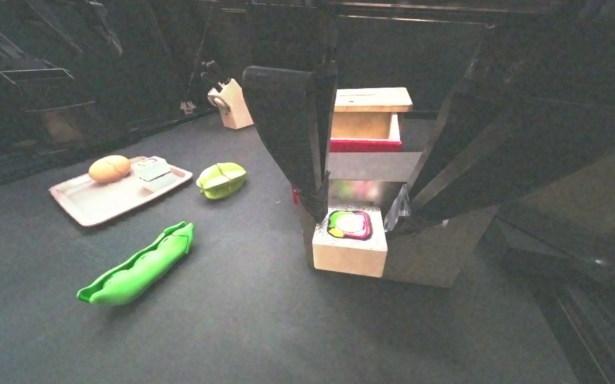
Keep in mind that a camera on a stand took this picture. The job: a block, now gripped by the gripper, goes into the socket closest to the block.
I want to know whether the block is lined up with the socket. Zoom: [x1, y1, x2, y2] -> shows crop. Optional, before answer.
[270, 140, 410, 280]
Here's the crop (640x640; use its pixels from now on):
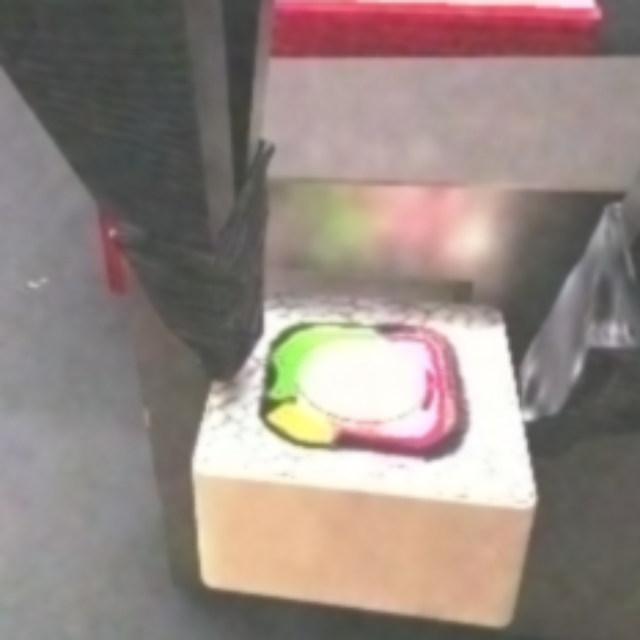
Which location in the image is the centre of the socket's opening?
[331, 332]
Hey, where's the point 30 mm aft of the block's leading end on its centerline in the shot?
[352, 508]
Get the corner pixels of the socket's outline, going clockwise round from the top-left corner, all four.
[199, 264], [474, 278], [458, 398], [210, 378]
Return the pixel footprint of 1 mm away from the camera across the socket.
5.0
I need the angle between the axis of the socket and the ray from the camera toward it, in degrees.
41.2°
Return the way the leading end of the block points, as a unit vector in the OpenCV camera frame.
[0.22, -0.52, 0.83]
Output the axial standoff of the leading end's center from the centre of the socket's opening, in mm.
2.7 mm
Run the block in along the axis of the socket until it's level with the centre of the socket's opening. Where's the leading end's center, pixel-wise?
[362, 341]
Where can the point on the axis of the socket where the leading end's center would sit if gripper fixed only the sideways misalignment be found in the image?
[330, 344]
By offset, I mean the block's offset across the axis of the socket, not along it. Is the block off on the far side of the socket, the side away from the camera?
Yes
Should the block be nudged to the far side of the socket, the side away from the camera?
No
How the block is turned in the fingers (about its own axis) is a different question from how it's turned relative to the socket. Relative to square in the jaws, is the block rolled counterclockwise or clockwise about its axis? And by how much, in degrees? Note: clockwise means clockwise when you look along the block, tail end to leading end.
Counterclockwise, 9.5°
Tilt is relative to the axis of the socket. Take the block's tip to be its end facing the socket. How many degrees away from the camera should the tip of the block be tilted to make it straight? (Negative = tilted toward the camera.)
-3.7°
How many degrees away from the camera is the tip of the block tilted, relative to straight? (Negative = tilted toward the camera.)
3.7°
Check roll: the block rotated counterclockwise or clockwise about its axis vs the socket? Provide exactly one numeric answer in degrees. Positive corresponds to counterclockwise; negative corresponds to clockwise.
-0.6
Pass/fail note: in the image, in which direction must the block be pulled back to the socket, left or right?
Left
